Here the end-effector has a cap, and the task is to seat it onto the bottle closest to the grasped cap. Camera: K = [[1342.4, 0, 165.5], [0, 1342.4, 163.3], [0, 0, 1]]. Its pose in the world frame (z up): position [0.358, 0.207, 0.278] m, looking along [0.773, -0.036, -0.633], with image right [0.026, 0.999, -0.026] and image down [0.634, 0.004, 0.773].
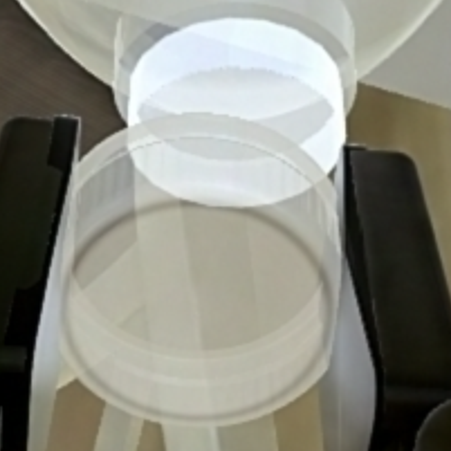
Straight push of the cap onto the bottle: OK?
No. Tilt the cap's tail end 21° farther from the camera, pivoting on its leading end. Move the cap 3.6 mm right. Then guide it straight on.
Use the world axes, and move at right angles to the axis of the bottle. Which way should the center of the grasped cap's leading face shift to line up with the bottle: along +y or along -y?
+y
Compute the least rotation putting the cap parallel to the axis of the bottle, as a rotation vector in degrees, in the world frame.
[0, 21, 0]
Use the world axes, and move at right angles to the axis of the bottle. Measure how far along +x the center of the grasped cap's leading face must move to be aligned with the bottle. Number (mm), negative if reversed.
+0.5
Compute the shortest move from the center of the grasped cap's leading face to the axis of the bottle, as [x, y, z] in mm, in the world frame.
[0.5, 3.6, 0.0]
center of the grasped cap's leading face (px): x=198, y=242
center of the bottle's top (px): x=235, y=142
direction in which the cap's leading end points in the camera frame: [0.03, -0.50, 0.87]
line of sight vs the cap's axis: 33°
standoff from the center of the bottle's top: 12.8 mm
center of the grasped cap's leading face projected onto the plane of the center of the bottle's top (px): x=199, y=138
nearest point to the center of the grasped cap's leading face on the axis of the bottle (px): x=236, y=246
